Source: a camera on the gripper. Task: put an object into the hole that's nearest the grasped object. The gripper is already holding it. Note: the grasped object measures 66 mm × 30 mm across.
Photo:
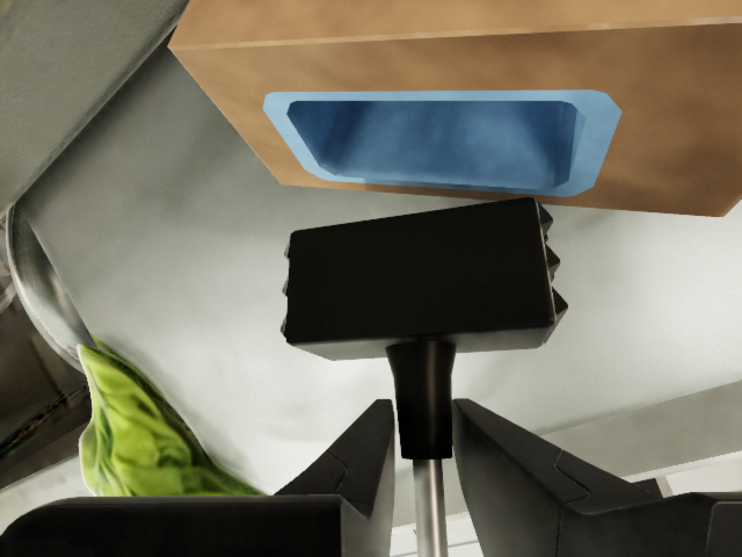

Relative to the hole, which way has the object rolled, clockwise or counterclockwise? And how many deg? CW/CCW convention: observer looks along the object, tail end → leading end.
0 degrees
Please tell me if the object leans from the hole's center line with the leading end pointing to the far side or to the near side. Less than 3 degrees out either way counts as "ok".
ok
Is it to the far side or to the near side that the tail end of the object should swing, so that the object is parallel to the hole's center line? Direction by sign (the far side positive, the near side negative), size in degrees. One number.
1
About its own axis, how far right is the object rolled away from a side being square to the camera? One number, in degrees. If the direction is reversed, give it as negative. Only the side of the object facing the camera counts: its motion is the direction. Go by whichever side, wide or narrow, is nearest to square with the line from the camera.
-9
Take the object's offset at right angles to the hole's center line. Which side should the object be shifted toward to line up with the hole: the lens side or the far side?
the lens side
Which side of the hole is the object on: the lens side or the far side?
the far side
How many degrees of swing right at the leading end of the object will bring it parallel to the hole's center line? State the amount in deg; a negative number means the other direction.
15
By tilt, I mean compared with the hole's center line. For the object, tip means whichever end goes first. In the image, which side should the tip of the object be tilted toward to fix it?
Right
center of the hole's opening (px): (426, 147)
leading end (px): (414, 236)
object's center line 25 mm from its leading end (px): (419, 327)
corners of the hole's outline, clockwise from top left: (277, 100), (590, 100), (565, 191), (325, 175)
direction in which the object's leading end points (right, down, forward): [-0.02, -0.95, 0.32]
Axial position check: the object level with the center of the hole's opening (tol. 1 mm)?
no
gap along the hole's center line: 17 mm
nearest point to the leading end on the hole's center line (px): (411, 207)
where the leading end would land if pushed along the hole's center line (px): (426, 182)
